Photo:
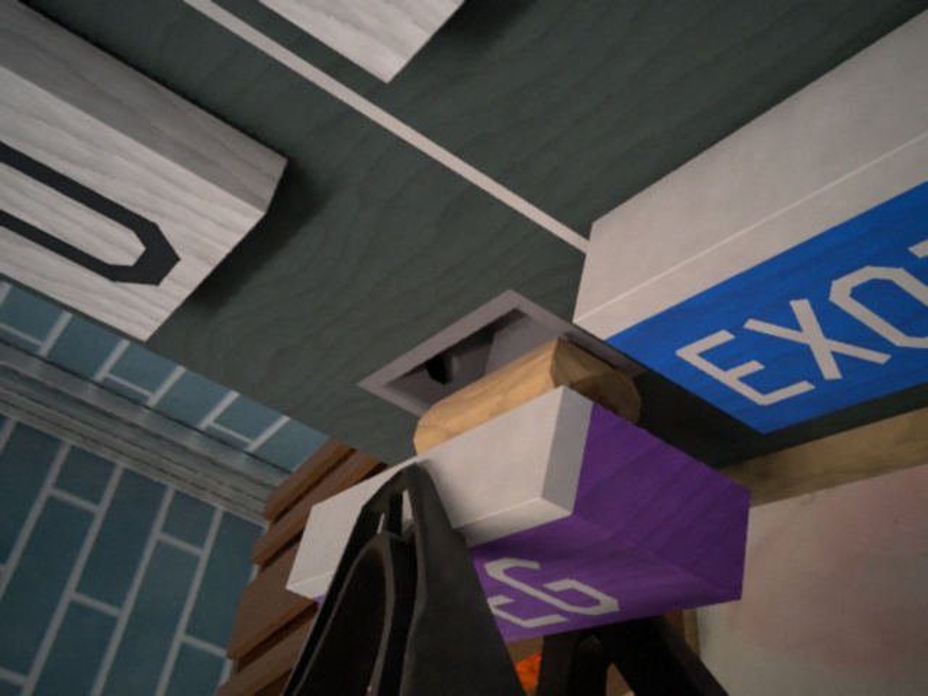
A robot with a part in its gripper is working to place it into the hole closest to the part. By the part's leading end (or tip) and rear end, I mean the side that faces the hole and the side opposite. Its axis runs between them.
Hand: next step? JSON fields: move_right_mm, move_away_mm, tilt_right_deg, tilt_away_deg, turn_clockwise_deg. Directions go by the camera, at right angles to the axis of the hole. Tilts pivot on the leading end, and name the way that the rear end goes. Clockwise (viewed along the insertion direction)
{"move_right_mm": -6.6, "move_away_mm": 2.0, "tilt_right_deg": 0, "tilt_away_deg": 1, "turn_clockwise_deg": 0}
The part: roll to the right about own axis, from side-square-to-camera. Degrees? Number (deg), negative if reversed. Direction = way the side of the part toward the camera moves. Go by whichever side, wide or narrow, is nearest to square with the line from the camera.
31
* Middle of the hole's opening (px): (490, 377)
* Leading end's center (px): (526, 392)
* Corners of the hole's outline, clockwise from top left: (383, 387), (514, 309), (614, 366), (471, 431)
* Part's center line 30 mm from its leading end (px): (489, 556)
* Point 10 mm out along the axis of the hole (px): (478, 428)
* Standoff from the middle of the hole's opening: 2.2 mm
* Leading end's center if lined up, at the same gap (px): (487, 388)
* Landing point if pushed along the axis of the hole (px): (529, 381)
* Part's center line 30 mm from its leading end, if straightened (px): (489, 558)
